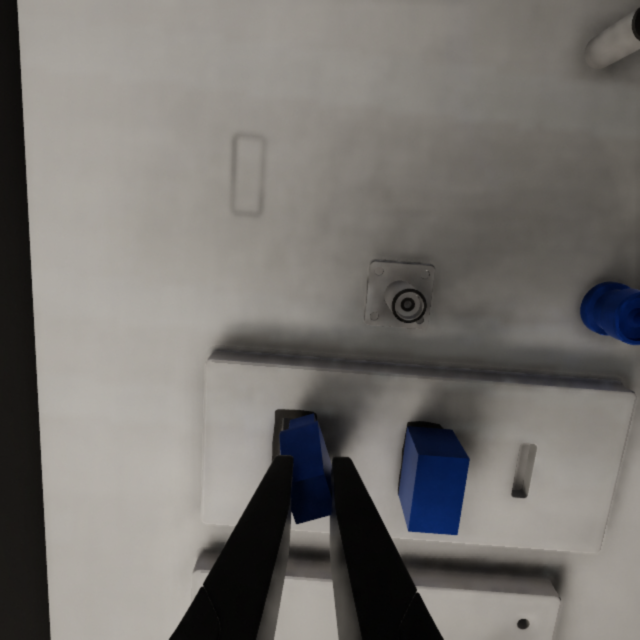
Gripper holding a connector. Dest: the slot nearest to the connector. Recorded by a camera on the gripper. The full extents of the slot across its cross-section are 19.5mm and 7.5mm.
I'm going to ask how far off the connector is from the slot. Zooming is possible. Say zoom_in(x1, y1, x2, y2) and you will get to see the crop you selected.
zoom_in(200, 380, 400, 580)
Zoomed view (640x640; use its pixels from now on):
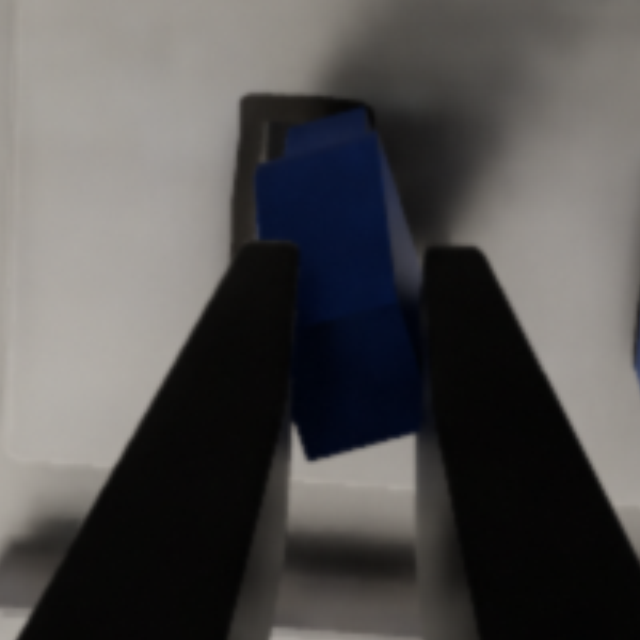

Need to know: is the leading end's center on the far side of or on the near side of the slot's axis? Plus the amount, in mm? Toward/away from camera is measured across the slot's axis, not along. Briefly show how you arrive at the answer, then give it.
Leading end at (357,216), slot at (297,227)
Gap along the axis ≈ 3.2 mm
Pushed straight in, it lands at (358,198)
Its miss has a component of 34.8 px to the near side
Scale that way ≈ 10.64 px/mm
Offset = 34.8 / 10.64 = 3.3 mm
So: 3.3 mm to the near side

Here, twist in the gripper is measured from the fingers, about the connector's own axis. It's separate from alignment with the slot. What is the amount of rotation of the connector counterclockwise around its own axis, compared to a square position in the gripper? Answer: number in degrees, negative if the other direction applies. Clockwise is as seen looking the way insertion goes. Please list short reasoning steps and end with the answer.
Across its leading end, its midline runs from (319,226) to (396,205)
Square in the fingers, that would run from (317,214) to (397,217)
So it's rolled about 19° counterclockwise
So: 19

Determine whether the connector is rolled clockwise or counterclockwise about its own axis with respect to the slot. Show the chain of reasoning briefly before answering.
Across its leading end, its midline runs from (319,226) to (396,205)
Matched to the slot, that would run from (317,213) to (397,218)
So it's rolled about 21° counterclockwise
So: Counterclockwise

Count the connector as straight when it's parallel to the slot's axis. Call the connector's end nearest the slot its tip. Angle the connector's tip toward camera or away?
toward

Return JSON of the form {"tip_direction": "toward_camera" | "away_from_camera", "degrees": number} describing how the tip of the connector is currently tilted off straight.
{"tip_direction": "away_from_camera", "degrees": 3}

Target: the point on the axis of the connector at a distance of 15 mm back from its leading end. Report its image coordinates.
(354,304)

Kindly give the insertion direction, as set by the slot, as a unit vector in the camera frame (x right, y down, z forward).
[0.01, -0.22, 0.98]

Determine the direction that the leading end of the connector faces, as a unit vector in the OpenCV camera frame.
[0.00, -0.17, 0.99]
